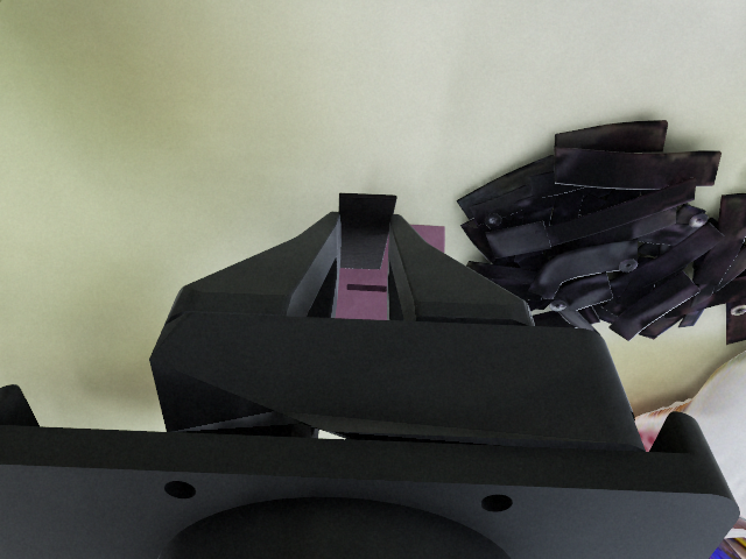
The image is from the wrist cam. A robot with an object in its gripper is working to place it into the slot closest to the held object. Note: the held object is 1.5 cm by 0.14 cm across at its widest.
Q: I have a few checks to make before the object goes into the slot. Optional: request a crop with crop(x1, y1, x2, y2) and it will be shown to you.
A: crop(270, 200, 410, 340)
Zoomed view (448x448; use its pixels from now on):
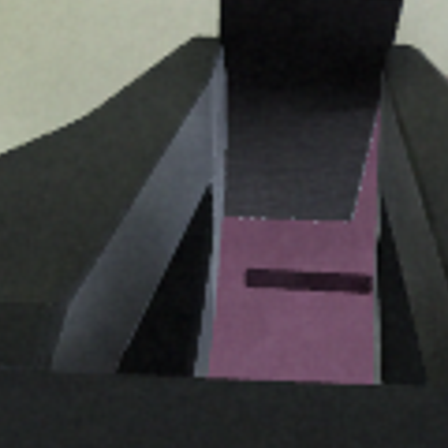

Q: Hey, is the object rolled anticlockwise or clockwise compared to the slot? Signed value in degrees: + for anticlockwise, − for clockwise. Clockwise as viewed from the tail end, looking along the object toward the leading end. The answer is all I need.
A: 1

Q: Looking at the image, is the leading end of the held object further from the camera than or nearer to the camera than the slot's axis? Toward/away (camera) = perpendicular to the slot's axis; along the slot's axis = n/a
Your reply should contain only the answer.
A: Nearer

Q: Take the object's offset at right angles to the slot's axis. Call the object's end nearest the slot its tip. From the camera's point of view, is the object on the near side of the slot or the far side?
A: The near side.

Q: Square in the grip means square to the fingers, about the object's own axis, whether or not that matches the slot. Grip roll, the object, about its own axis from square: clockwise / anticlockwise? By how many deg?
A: Anticlockwise, 1°

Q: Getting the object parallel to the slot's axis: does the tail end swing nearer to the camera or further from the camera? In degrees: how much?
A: 0°

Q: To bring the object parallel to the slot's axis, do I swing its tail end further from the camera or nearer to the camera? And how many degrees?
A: 0°

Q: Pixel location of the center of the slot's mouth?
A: (308, 281)

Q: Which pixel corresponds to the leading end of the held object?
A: (284, 214)

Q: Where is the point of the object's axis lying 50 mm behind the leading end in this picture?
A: (307, 26)

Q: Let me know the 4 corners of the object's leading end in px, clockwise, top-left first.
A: (215, 206), (353, 211), (353, 223), (214, 218)

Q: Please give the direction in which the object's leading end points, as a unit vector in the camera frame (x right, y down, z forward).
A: [-0.06, 0.30, 0.95]

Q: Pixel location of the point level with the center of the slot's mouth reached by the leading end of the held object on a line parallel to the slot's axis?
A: (278, 292)

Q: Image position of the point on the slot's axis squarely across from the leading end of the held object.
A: (318, 202)
